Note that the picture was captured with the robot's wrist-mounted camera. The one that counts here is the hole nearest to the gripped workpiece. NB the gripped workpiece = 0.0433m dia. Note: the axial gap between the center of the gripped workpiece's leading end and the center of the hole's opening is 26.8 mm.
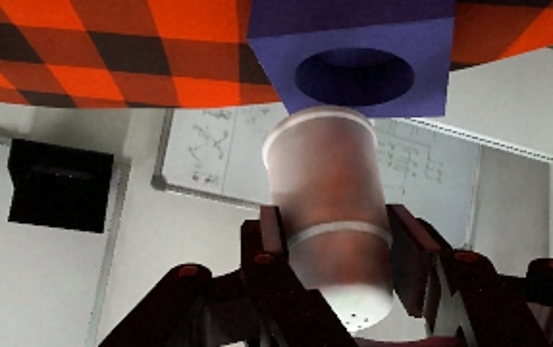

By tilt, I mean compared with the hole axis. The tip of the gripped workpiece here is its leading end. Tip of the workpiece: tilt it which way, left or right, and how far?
12° to the right
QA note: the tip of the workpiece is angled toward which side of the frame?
Left
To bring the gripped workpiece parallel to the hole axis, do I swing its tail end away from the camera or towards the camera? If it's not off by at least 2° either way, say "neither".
Away
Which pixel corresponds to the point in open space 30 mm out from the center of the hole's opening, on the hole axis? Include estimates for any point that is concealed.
(344, 152)
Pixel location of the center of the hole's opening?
(352, 80)
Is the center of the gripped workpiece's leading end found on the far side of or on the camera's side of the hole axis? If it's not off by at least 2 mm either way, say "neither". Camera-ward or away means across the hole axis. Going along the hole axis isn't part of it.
Far side
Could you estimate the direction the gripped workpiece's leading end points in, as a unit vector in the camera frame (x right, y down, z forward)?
[0.00, -0.82, 0.58]
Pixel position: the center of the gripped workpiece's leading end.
(317, 146)
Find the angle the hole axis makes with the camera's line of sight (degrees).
61°
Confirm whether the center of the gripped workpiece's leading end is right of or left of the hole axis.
Left
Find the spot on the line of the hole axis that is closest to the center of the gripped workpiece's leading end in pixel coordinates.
(345, 144)
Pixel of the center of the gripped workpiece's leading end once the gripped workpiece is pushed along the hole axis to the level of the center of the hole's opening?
(325, 84)
